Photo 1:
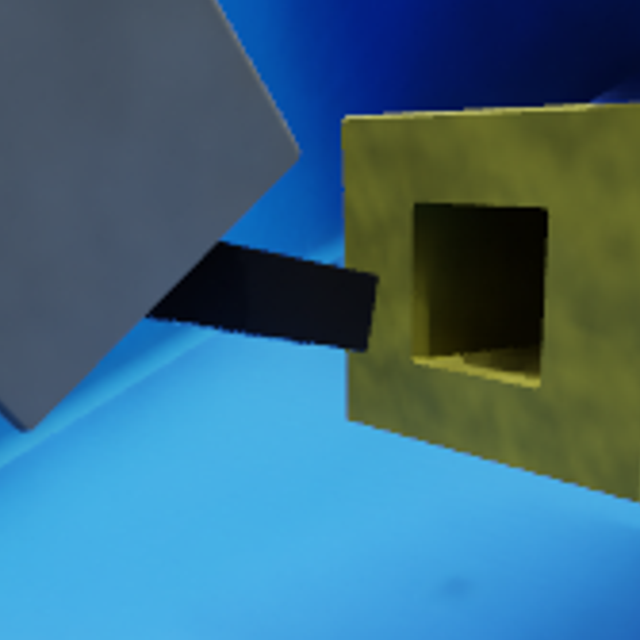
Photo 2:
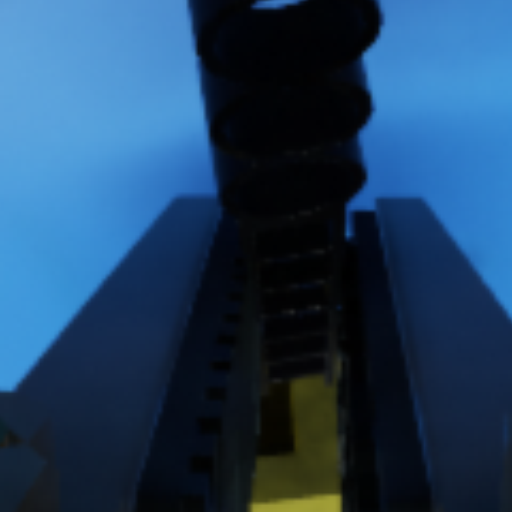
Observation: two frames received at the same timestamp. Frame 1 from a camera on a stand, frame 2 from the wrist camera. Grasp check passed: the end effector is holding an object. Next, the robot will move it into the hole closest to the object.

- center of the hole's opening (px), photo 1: (474, 291)
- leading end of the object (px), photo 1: (339, 311)
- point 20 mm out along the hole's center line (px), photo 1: (194, 322)
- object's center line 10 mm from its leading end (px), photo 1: (207, 286)
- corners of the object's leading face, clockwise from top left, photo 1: (312, 271), (379, 274), (367, 353), (302, 344)
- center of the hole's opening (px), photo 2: (233, 415)
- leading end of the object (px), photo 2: (294, 368)
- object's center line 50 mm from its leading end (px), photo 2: (286, 127)
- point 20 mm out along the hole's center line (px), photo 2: (218, 308)
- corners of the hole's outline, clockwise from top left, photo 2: (168, 380), (289, 365), (301, 452), (175, 467)
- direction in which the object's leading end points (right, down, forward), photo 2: [0.01, 0.30, 0.95]
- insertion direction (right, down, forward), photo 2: [0.03, 0.51, 0.86]
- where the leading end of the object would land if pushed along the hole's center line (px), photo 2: (295, 397)
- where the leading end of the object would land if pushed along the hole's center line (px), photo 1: (410, 303)
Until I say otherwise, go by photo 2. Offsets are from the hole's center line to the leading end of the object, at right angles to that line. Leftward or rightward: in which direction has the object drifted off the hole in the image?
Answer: Rightward
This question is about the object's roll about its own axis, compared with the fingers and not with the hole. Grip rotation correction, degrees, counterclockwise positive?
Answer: -10°
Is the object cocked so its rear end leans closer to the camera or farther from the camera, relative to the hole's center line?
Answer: closer
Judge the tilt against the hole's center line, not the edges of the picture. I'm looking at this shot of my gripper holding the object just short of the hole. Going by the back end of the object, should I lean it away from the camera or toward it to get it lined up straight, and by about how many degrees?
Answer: Away from the camera, 13°
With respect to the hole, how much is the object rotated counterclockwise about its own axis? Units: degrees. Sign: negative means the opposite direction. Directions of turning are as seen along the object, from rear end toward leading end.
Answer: +3
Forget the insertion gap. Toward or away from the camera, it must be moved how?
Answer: Toward the camera
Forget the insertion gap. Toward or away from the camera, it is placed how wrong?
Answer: Too far away from the camera
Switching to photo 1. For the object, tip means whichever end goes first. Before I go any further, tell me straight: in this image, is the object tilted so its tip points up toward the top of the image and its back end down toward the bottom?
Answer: No
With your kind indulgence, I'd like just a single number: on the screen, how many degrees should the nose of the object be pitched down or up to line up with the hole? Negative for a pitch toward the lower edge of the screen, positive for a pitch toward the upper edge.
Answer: +13°
